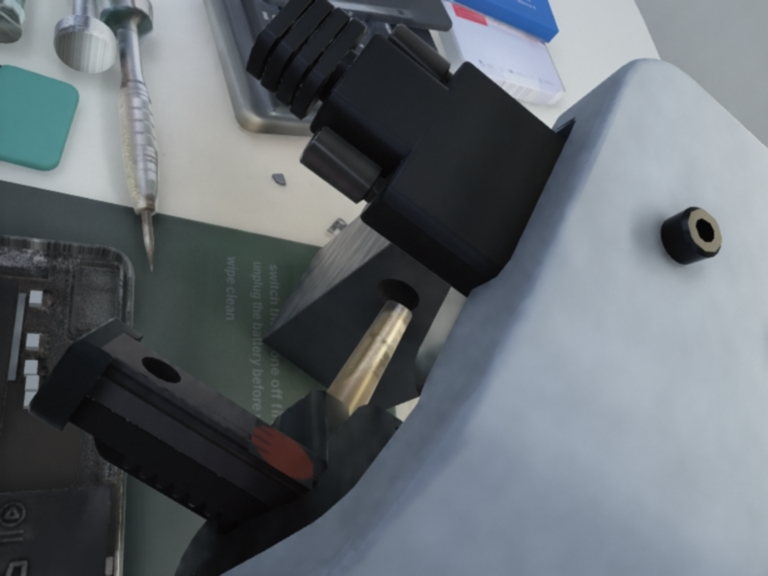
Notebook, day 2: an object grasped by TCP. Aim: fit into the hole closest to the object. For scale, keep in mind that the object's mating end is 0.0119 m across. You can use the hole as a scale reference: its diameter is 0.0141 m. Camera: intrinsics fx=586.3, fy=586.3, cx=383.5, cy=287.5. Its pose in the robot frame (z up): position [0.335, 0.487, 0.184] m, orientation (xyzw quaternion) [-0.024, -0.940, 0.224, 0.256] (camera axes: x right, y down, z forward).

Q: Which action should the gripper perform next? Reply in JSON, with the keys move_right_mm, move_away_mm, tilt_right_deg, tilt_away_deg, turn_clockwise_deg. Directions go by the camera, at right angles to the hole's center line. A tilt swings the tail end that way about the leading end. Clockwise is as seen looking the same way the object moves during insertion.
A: {"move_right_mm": -2.3, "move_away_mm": -2.1, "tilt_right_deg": 5, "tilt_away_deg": -20, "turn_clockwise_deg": 0}
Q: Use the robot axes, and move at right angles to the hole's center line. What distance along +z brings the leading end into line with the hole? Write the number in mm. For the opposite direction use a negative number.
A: +1.4
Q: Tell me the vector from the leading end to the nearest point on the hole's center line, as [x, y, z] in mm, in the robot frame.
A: [2.3, -1.6, 1.4]
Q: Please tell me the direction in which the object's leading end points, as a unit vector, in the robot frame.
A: [-0.52, -0.78, 0.35]
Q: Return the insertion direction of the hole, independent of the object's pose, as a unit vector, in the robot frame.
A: [-0.56, -0.83, 0.00]
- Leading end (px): [400, 308]
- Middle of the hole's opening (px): [397, 295]
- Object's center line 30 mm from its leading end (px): [350, 392]
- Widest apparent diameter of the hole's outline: 46 px
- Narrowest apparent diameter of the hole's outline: 28 px
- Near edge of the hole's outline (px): [403, 281]
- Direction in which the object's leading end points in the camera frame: [0.49, -0.81, 0.31]
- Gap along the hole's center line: 2.6 mm
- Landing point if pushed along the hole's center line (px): [402, 302]
